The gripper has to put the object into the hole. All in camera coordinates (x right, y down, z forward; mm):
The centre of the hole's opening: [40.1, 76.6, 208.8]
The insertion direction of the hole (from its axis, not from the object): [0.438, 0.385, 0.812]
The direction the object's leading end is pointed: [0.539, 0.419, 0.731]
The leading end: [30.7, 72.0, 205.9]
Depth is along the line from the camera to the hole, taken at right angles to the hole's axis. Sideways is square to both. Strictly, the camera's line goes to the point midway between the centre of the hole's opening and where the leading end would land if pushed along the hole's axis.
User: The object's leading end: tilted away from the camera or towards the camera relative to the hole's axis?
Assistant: towards
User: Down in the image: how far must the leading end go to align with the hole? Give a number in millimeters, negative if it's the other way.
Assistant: +0.6
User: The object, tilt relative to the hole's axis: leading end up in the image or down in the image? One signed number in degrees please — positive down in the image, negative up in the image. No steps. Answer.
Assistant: +1
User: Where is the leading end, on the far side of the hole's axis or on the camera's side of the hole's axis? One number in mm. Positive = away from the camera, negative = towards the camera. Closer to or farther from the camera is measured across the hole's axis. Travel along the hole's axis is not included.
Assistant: +7.1
